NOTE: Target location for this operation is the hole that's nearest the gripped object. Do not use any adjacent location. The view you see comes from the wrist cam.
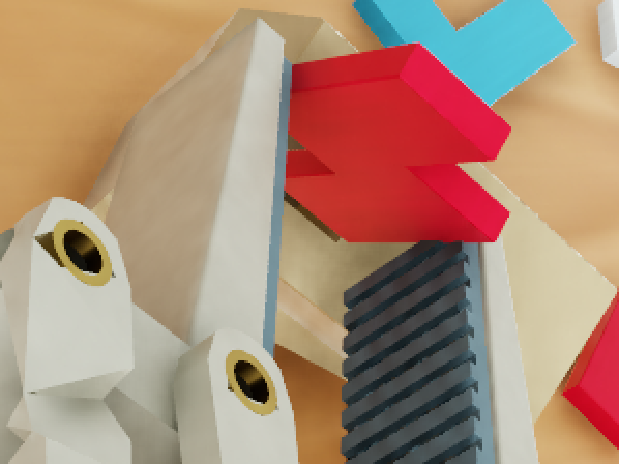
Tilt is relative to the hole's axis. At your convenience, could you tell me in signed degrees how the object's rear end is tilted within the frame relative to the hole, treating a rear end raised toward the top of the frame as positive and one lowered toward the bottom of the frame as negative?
+11°
